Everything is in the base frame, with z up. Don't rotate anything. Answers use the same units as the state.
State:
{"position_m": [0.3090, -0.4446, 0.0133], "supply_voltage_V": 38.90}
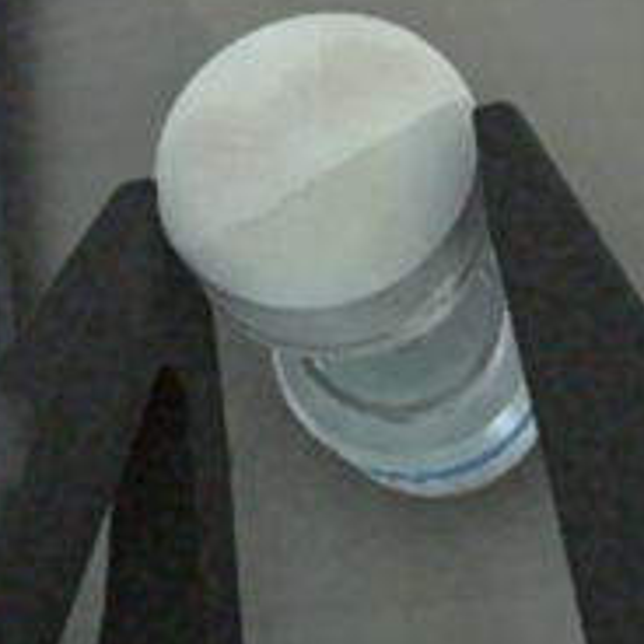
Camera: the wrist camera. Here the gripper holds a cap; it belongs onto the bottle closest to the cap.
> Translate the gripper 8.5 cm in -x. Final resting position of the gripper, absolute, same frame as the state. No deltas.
[0.2240, -0.4446, 0.0133]
